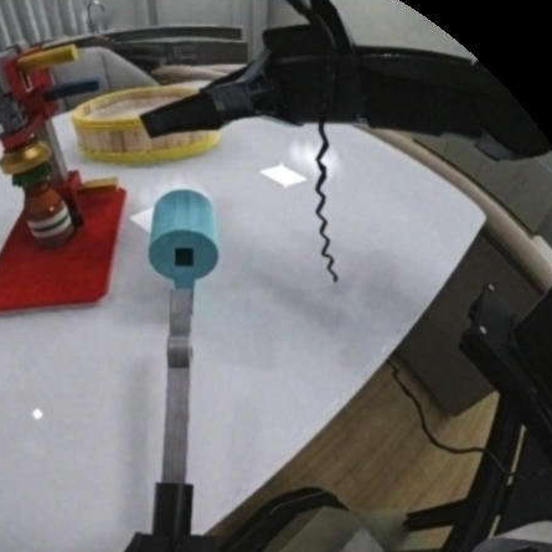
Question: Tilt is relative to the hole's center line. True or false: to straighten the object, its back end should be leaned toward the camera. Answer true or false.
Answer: true
